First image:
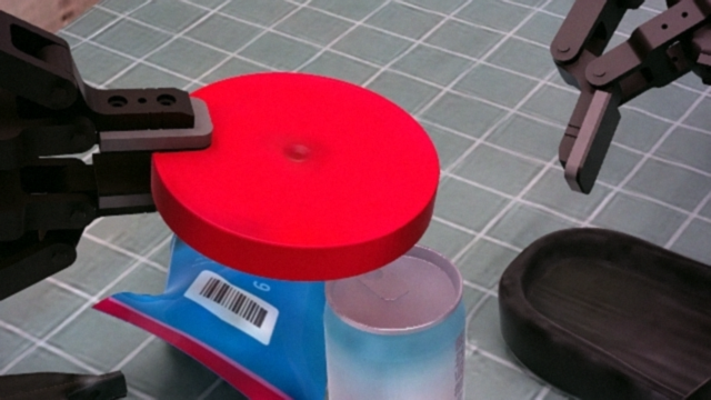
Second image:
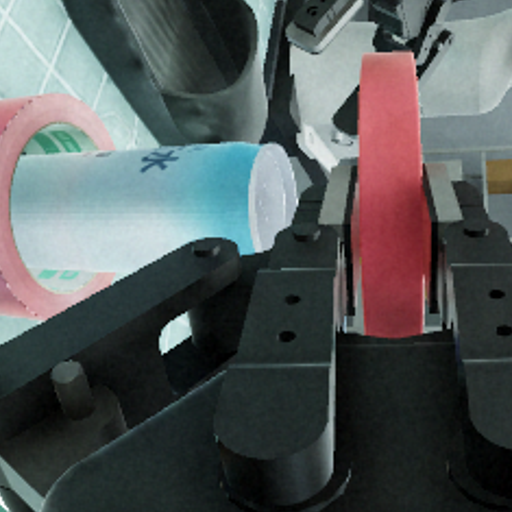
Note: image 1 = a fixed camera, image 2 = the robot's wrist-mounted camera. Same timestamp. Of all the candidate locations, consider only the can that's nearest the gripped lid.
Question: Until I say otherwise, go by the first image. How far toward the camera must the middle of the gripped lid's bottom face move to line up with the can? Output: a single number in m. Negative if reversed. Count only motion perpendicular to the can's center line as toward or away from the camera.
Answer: +0.0054
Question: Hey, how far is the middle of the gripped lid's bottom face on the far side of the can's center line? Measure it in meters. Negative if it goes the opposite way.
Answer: +0.0054
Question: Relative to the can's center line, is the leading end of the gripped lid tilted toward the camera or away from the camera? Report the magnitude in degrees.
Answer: Away, 3°
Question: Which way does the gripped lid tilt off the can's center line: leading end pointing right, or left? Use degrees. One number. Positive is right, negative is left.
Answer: -8
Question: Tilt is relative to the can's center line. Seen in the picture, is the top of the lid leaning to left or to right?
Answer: right
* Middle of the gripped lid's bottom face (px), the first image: (293, 187)
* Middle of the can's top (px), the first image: (393, 284)
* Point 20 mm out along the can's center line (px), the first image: (392, 240)
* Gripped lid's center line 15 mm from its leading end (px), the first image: (297, 152)
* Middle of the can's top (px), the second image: (278, 208)
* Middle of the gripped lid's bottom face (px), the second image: (367, 209)
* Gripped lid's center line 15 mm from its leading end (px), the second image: (415, 208)
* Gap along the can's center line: 0.0409 m
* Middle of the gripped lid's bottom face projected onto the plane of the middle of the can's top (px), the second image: (245, 213)
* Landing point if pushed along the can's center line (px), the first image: (300, 279)
